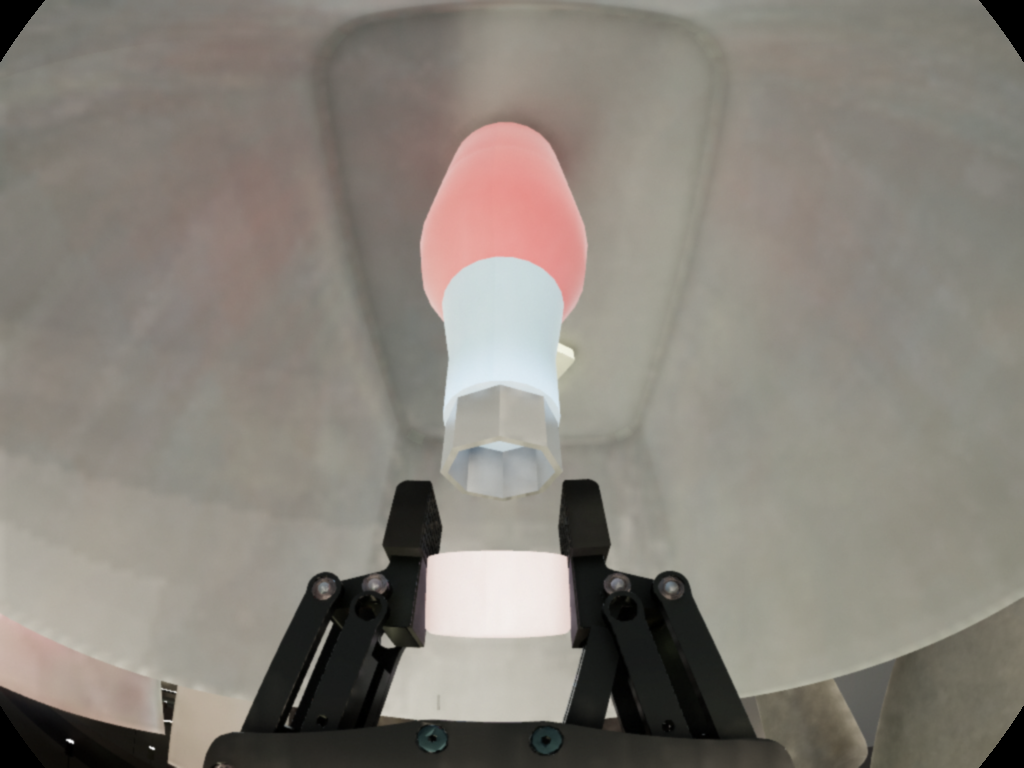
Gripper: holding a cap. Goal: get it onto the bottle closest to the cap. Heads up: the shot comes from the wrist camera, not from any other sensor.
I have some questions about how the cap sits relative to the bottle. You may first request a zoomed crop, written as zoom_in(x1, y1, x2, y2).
zoom_in(380, 380, 730, 730)
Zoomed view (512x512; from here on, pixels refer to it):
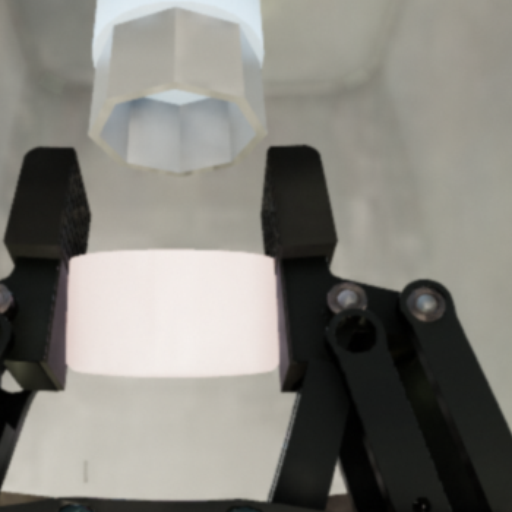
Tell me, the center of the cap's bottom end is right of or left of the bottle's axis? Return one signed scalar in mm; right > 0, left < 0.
-0.6
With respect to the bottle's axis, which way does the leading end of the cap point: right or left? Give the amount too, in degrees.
left, 1 degree
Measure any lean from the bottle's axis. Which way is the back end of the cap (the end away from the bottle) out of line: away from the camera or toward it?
Away from the camera
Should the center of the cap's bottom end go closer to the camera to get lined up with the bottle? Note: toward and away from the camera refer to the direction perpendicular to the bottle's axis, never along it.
yes
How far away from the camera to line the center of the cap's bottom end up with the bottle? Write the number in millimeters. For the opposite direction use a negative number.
-14.4
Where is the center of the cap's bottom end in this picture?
[172, 265]
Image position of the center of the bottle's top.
[177, 135]
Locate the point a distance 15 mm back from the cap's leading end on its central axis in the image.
[172, 365]
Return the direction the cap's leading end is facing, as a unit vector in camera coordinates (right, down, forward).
[-0.01, -0.85, 0.53]
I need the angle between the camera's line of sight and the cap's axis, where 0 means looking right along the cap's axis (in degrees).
82 degrees
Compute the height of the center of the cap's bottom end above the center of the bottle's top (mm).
13.9 mm
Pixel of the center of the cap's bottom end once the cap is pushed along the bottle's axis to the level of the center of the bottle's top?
[173, 183]
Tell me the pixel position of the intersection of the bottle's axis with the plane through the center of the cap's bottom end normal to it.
[177, 227]
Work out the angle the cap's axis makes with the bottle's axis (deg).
12 degrees
